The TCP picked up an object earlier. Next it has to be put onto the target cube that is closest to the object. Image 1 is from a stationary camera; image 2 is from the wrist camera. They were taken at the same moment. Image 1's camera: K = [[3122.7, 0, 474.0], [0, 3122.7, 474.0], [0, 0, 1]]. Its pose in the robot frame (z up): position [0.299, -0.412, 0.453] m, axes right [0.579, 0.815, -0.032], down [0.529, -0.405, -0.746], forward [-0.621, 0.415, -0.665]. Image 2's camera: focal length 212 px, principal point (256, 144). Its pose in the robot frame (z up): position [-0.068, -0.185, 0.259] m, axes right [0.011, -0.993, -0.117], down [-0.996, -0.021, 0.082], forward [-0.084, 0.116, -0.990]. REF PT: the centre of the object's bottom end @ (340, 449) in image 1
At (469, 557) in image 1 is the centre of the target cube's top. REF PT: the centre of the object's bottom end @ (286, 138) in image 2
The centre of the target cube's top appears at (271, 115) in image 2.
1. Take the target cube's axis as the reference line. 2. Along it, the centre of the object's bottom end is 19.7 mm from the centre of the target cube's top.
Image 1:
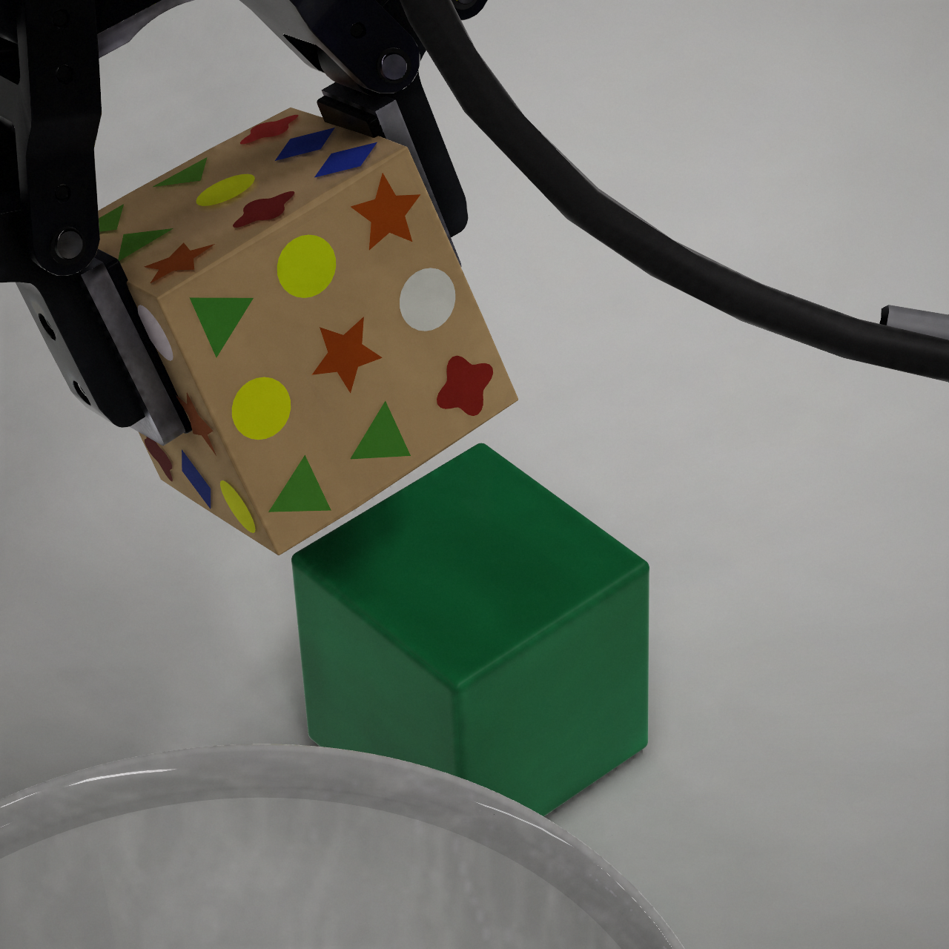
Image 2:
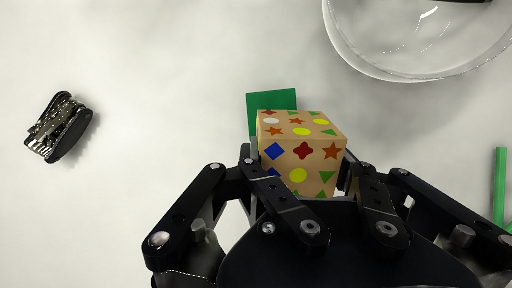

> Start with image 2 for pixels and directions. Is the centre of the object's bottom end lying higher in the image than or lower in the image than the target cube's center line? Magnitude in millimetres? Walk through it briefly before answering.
Bottom at (286, 138), target cube at (271, 115)
Gap along the axis ≈ 19.7 mm
Pushed straight on, it lands at (285, 137)
Its miss has a component of 21.8 px toward the bottom of the picture
Scale that way ≈ 1.03 px/mm
Offset = 21.8 / 1.03 = 21.2 mm
=> Lower, 21.2 mm

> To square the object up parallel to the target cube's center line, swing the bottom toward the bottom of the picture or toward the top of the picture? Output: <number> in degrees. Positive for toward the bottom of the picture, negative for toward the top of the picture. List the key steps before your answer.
Bottom at (286, 138)
50 mm back along its center line: (297, 170)
If it were straight, that would be at (288, 142)
The difference has a component of 28.9 px toward the bottom of the picture
At about 1.5 px/mm, that's 28.9 / 1.5 = 19.3 mm
Its rear end leans asin(19.3 / 50) = 23° that way, so its bottom points toward the top of the picture
=> 23

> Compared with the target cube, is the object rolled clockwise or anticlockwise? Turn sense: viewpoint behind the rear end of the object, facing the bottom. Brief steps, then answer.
Across its bottom, its midline runs from (255, 137) to (316, 139)
Matched to the target cube, that would run from (256, 141) to (316, 135)
So it's rolled about 9° clockwise
=> Clockwise

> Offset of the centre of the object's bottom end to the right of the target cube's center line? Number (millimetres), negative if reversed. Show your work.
Bottom at (286, 138), target cube at (271, 115)
Gap along the axis ≈ 19.7 mm
Pushed straight on, it lands at (285, 137)
Its miss has a component of 14.0 px to the right
Scale that way ≈ 1.03 px/mm
Offset = 14.0 / 1.03 = 13.6 mm
=> 13.6

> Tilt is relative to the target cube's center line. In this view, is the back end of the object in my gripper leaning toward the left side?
No

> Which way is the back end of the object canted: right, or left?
It's canted right.
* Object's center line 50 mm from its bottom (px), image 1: (234, 217)
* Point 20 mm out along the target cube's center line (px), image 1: (465, 478)
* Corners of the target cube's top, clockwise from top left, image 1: (286, 553), (481, 436), (654, 561), (455, 690)
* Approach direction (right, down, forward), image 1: [0.03, 0.75, 0.67]
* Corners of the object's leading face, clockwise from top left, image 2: (257, 108), (321, 110), (311, 164), (254, 163)
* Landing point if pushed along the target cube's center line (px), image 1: (346, 527)

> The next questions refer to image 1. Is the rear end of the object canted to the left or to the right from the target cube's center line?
Left
